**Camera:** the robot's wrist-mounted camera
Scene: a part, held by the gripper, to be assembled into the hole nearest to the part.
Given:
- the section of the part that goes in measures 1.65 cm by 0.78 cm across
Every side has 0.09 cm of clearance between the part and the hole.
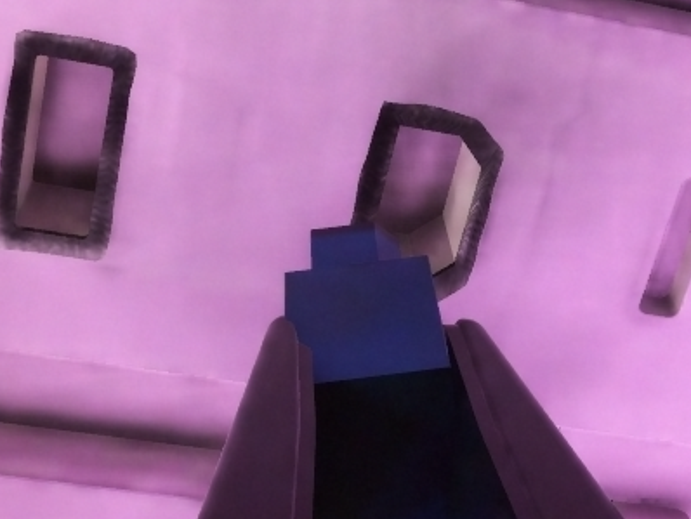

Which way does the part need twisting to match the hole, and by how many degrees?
Clockwise, 18°
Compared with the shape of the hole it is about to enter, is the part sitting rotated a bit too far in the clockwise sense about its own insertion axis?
No
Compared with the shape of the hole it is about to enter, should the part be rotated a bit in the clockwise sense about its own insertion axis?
Yes
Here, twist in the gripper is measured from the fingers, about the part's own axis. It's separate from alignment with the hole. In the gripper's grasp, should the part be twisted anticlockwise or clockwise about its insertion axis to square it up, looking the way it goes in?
Clockwise
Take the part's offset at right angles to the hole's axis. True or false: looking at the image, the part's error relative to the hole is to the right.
False
